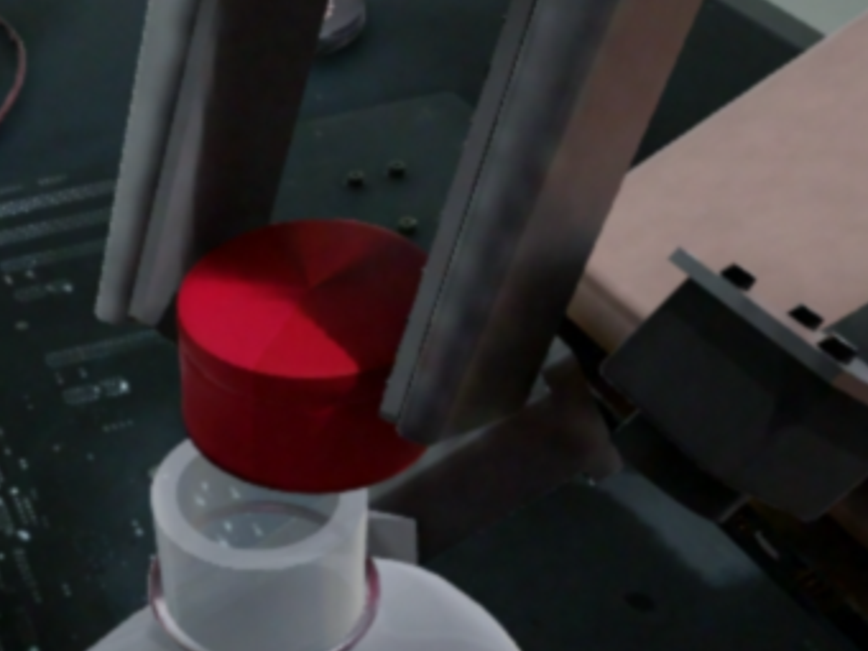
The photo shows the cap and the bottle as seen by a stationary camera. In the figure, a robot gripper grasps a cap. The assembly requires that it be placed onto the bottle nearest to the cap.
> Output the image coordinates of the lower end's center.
(308, 404)
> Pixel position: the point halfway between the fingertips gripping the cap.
(302, 357)
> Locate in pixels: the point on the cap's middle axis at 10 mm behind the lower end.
(308, 342)
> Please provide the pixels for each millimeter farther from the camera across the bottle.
6.0
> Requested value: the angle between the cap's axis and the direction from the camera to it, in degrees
47.3
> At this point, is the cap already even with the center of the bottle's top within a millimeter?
No
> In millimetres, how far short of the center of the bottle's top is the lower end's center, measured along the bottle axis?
3.3 mm
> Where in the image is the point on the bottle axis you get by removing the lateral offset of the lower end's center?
(255, 470)
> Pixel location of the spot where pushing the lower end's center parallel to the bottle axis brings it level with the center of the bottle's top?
(308, 424)
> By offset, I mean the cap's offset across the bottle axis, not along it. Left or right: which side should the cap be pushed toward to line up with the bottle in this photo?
left
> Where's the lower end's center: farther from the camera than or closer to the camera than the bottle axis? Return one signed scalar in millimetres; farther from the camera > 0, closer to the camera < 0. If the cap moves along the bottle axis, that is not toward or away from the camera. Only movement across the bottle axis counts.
+11.4
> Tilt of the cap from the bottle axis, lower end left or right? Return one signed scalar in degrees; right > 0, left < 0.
-0.9
